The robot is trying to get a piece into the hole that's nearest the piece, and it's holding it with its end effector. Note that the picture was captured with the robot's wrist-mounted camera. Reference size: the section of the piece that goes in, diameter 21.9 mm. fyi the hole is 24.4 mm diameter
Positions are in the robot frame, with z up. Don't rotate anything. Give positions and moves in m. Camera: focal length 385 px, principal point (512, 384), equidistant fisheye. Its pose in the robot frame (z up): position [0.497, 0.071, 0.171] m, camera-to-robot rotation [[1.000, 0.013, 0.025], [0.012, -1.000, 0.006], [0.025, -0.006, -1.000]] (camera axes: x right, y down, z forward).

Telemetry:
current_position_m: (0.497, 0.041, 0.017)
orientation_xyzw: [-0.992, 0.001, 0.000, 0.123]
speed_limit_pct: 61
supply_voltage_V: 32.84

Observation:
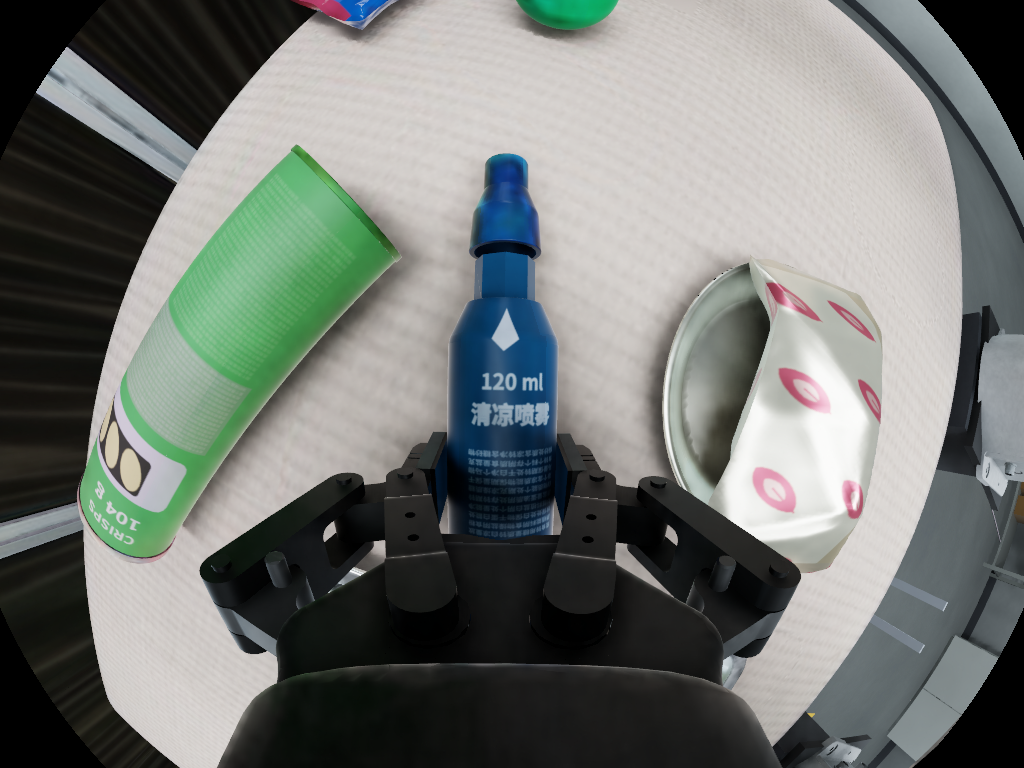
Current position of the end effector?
(0.497, 0.041, 0.017)
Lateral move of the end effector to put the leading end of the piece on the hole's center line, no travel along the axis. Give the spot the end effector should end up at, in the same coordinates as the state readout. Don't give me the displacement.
(0.497, 0.041, 0.015)
